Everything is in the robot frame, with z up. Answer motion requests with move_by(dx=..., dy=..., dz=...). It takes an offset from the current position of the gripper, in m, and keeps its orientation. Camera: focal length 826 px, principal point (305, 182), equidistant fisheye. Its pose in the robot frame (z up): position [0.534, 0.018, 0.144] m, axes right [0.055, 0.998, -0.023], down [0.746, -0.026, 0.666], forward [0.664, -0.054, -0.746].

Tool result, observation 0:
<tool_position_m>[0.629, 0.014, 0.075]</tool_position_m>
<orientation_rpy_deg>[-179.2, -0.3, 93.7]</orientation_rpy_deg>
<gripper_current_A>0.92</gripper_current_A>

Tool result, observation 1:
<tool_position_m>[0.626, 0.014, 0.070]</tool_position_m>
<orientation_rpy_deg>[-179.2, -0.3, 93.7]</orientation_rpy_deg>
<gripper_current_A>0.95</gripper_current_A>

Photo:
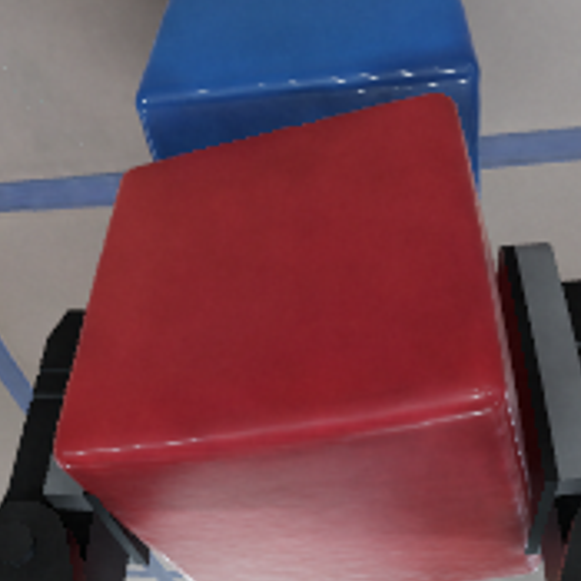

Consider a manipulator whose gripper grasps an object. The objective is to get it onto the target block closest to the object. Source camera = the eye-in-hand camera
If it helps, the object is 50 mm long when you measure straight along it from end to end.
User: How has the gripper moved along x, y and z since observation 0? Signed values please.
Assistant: [-0.003, 0.000, -0.005]
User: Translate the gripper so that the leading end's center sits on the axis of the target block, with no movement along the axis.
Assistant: move_by(dx=-0.004, dy=0.000, dz=0.000)
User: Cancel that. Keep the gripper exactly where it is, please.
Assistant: move_by(dx=0.000, dy=0.000, dz=0.000)
